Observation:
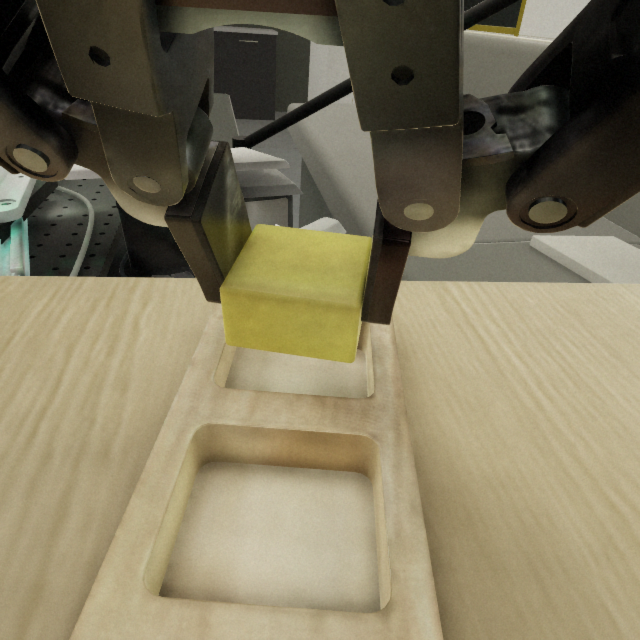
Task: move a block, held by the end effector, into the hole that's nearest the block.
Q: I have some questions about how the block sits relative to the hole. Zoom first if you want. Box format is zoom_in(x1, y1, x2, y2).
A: zoom_in(110, 150, 390, 430)
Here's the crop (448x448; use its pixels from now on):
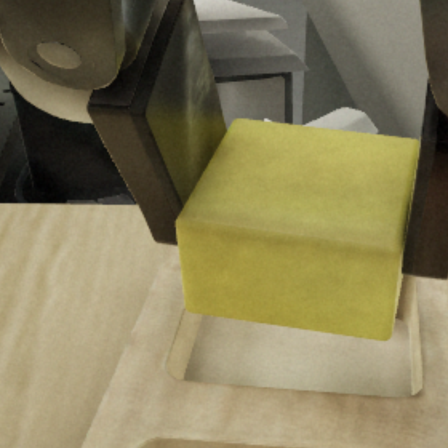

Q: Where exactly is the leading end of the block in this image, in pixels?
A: (306, 266)

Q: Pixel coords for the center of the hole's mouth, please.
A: (301, 315)

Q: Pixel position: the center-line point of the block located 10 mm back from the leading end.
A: (307, 215)

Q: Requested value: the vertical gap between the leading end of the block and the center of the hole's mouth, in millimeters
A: 10 mm

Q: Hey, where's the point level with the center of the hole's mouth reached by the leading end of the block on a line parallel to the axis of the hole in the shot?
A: (303, 317)

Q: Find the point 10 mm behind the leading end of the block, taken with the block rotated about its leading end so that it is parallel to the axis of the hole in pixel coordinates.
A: (309, 211)

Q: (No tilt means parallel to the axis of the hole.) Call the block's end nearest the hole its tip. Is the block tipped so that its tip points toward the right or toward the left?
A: Its tip points toward the right.

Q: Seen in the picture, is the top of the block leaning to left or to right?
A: left

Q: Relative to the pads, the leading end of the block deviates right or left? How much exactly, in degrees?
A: right, 0.3°

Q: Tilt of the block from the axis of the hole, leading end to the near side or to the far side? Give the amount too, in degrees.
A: far side, 8.0°

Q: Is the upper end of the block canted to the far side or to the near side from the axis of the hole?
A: near side

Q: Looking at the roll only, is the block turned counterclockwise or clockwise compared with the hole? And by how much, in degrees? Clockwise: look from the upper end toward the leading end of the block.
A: clockwise, 6.9°

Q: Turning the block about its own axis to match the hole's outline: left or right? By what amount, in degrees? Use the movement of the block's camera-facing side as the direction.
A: right, 6.9°

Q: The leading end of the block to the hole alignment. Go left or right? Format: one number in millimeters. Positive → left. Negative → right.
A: 0

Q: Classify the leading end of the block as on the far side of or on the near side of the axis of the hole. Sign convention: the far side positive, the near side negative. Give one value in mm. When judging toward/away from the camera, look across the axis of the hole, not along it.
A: -1

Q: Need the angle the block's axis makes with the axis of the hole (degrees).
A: 8.1°
